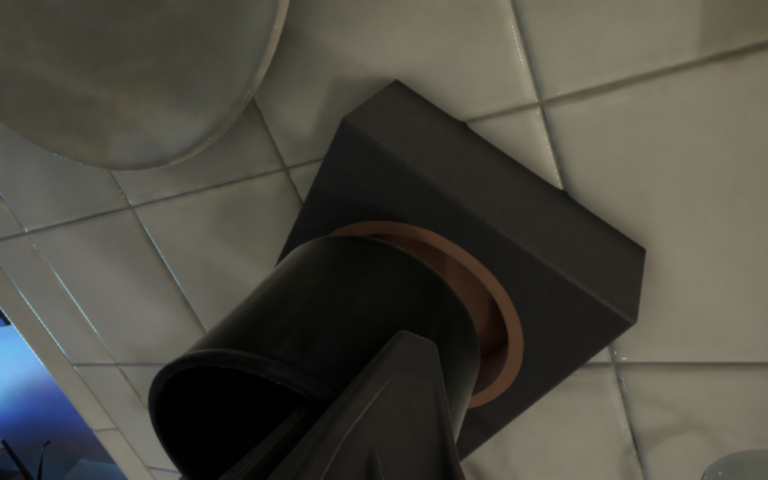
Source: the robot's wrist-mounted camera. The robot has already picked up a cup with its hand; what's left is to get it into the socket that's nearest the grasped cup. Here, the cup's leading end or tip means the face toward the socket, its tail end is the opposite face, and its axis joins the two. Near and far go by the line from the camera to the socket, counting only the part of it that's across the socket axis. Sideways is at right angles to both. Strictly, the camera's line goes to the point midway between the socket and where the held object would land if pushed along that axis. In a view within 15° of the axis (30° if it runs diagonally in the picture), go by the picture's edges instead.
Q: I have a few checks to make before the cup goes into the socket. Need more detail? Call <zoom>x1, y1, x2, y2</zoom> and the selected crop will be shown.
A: <zoom>190, 20, 600, 430</zoom>
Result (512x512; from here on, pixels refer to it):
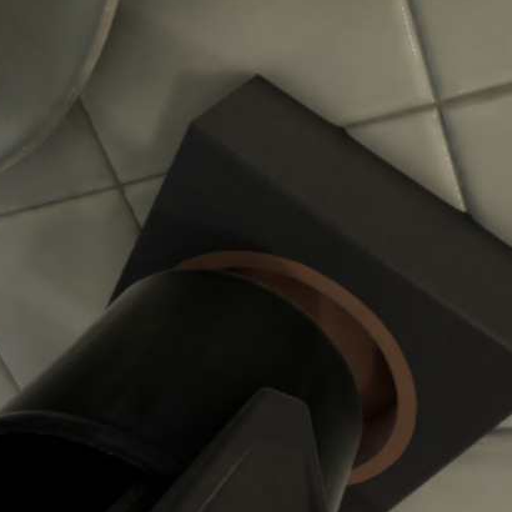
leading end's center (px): (233, 377)
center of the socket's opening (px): (268, 379)
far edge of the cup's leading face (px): (190, 445)
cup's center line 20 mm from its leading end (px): (199, 430)
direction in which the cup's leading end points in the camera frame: [0.39, -0.51, 0.76]
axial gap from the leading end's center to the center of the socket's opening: 15.9 mm
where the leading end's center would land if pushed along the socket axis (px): (257, 342)
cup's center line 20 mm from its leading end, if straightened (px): (197, 429)
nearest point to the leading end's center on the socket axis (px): (245, 416)

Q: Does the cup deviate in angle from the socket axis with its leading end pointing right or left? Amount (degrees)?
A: left, 1.3°

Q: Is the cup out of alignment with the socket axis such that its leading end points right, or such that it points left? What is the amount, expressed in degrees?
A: left, 1.3°

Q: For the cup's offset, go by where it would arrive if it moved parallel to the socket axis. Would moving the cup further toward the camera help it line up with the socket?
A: No

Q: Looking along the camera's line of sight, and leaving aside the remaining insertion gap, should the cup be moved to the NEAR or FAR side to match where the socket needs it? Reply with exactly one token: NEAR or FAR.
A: FAR

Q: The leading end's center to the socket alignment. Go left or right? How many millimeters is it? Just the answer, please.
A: right, 8.3 mm
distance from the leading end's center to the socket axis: 12.8 mm
